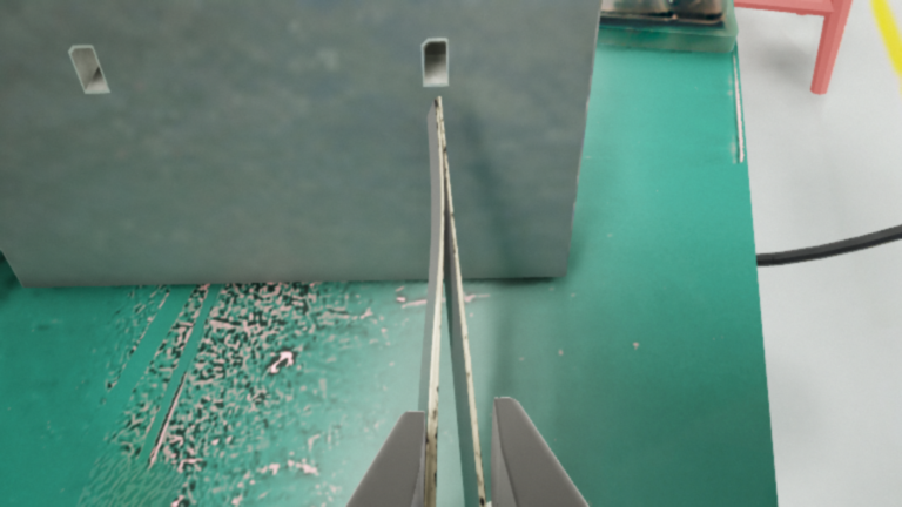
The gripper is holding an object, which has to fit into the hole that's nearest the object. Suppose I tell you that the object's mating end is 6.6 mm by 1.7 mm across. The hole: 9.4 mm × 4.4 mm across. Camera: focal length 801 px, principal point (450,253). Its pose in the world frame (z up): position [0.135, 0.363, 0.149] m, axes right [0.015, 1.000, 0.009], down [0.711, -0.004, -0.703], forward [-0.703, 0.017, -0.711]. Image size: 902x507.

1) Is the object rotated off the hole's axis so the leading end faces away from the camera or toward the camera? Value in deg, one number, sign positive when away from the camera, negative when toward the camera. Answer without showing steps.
-21

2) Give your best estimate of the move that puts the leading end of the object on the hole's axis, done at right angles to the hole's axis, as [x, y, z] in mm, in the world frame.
[0.0, 0.2, -1.6]

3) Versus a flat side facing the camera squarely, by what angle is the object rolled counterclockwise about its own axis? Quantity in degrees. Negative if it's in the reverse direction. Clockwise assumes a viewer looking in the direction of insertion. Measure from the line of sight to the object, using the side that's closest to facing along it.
-14

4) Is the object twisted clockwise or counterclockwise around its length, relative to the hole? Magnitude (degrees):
clockwise, 15°

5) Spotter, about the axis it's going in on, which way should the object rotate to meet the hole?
Counterclockwise

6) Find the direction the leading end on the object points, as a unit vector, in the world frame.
[-0.93, -0.02, 0.36]

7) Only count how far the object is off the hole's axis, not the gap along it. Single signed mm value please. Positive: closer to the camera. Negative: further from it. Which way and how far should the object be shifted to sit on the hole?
-2

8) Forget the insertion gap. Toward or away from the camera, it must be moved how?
Away from the camera

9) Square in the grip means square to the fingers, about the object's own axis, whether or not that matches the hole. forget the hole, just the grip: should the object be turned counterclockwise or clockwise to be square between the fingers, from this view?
counterclockwise

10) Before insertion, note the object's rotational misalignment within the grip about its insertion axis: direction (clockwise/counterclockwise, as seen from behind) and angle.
Clockwise, 14°

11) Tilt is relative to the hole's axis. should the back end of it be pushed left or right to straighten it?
left

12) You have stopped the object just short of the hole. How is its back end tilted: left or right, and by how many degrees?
Right, 2°

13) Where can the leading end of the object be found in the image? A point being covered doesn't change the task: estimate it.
(434,105)

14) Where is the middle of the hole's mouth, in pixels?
(435,62)

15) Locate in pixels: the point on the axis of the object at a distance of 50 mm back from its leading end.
(442,380)

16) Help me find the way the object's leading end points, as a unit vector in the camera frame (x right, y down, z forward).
[-0.04, -0.92, 0.40]

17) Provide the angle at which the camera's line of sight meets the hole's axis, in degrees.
32°

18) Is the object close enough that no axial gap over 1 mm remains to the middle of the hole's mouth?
no

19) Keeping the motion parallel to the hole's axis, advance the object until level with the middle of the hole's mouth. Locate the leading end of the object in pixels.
(434,55)

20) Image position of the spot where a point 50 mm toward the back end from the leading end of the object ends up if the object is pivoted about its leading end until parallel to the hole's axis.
(434,322)
